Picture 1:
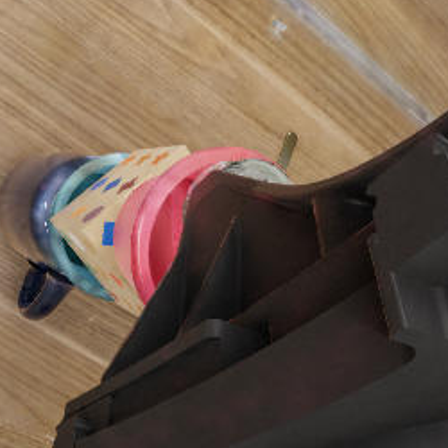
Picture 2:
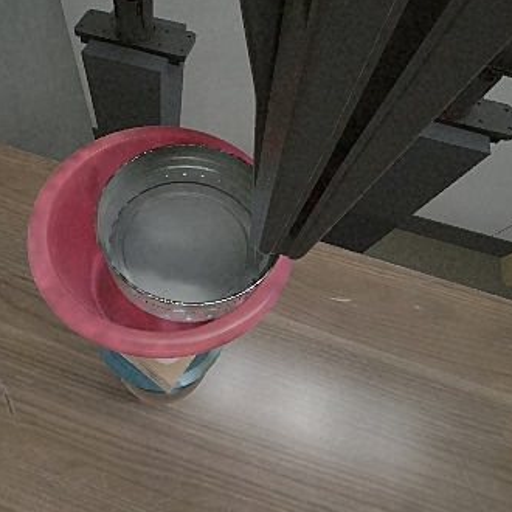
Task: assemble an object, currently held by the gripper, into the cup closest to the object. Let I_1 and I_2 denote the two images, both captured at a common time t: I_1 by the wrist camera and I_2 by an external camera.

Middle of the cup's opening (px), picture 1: [231, 248]
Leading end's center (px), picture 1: [229, 215]
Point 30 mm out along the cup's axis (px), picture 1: [282, 258]
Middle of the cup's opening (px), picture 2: [162, 218]
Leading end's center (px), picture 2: [185, 247]
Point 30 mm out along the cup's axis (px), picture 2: [162, 126]
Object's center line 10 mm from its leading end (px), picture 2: [188, 225]
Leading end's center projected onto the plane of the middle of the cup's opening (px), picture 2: [184, 255]
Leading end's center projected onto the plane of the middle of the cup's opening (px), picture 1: [223, 215]

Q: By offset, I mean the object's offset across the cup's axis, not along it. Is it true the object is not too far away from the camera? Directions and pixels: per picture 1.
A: Yes

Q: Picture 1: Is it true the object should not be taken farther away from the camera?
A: No

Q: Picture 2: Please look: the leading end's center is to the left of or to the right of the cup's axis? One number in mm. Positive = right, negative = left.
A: 6.3
